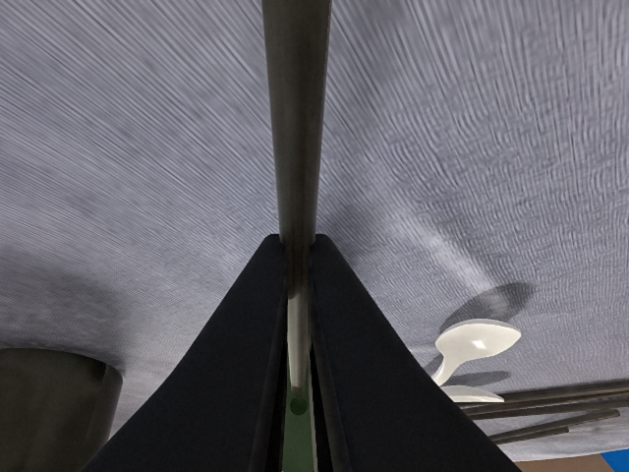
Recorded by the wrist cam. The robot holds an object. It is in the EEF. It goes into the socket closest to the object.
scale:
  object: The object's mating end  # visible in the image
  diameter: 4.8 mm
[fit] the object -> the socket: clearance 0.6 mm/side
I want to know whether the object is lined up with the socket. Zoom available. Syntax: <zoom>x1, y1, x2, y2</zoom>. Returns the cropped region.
<zoom>250, 360, 350, 460</zoom>
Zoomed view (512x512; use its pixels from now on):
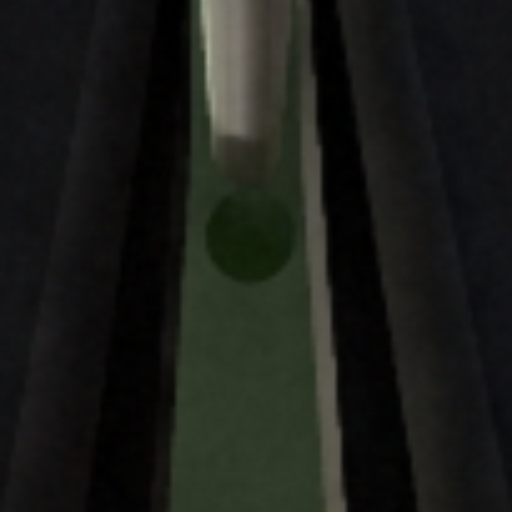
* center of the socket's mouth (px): (250, 235)
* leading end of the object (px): (246, 156)
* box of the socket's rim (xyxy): [205, 188, 295, 283]
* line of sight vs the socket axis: 14°
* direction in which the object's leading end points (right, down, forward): [-0.03, 0.59, 0.81]
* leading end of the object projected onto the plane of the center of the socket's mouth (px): (246, 167)
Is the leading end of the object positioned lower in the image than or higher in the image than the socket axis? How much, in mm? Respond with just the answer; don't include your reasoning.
higher, 4.3 mm
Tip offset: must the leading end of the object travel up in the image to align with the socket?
no
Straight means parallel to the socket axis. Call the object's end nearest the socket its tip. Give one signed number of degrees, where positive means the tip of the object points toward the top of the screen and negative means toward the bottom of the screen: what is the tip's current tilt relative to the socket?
2
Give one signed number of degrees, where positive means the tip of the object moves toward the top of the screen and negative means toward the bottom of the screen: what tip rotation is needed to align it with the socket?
-2
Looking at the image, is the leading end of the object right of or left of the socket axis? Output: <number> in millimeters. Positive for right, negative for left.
-0.4
